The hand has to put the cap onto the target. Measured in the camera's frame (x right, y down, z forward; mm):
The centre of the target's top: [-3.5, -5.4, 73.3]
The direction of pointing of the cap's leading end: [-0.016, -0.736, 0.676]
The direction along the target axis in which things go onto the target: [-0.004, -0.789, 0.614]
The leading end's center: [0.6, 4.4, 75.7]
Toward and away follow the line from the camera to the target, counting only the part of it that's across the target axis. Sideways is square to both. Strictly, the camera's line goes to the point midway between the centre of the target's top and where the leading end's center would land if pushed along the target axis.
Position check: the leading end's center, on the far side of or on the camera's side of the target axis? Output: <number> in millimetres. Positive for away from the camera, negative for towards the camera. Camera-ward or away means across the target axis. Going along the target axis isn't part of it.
7.9
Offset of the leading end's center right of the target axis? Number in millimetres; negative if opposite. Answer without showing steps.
4.2
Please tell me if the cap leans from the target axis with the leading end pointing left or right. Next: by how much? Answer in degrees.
1 degree left
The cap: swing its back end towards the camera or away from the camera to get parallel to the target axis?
Away
